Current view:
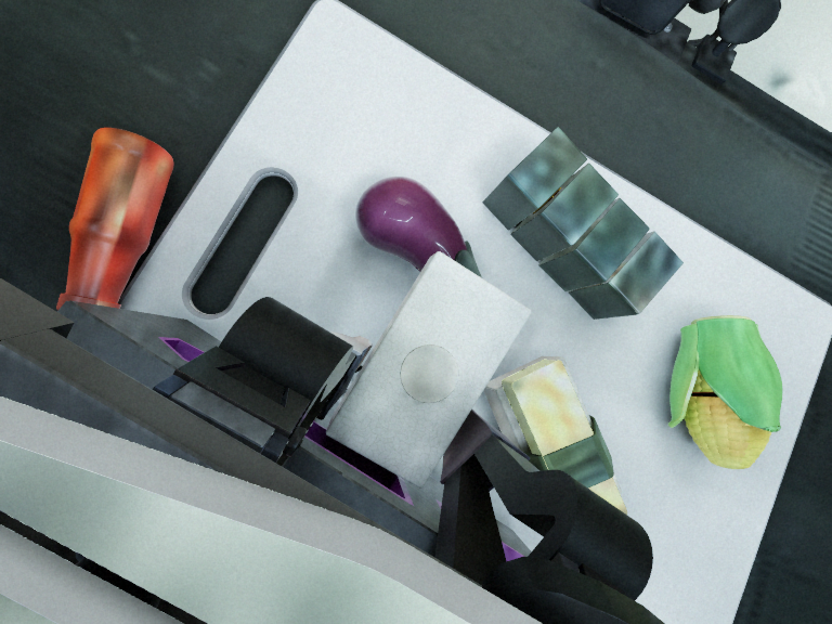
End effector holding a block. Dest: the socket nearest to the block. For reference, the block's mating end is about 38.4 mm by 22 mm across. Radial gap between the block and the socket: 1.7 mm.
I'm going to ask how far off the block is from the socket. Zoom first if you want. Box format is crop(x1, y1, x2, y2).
crop(130, 120, 530, 520)
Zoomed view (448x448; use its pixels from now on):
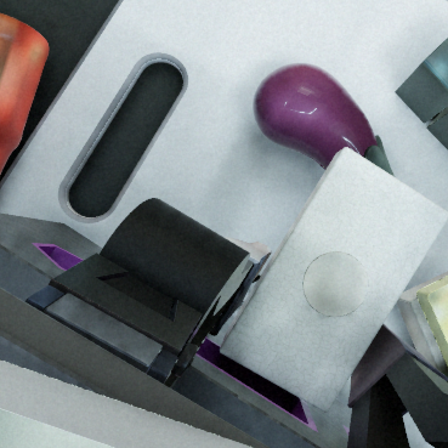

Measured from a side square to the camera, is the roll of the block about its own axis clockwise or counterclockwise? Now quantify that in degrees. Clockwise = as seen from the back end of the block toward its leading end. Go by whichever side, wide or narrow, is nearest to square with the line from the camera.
11 degrees counterclockwise

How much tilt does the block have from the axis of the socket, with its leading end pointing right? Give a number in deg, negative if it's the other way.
1

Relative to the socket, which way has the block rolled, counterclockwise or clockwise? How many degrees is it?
0 degrees

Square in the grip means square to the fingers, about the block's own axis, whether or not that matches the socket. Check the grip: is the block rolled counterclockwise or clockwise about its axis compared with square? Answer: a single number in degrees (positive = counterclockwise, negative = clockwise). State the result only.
0

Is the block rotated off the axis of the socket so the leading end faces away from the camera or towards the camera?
away
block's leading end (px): (274, 369)
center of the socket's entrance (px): (250, 376)
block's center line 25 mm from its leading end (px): (314, 303)
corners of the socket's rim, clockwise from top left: (199, 333), (299, 398), (308, 425), (189, 349)
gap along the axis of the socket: 5.8 mm
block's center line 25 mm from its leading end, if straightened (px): (316, 303)
